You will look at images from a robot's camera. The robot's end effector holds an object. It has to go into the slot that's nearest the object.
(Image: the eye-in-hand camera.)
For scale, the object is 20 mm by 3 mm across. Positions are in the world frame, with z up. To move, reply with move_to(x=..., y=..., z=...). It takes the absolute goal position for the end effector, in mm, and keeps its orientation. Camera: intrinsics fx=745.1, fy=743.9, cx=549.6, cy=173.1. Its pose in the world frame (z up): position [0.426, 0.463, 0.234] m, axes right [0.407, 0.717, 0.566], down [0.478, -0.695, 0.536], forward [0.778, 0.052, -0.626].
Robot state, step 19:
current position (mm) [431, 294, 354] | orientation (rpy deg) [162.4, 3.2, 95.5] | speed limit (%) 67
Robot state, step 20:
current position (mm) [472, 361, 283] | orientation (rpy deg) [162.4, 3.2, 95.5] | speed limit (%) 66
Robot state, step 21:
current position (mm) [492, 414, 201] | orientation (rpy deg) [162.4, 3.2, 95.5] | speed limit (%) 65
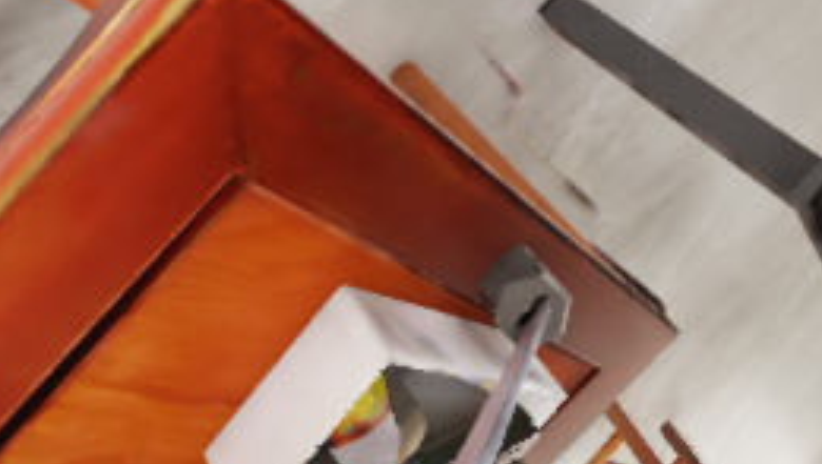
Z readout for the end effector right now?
201 mm
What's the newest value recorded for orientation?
[162.4, 3.2, 95.5]
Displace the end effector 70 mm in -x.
move_to(x=422, y=414, z=201)
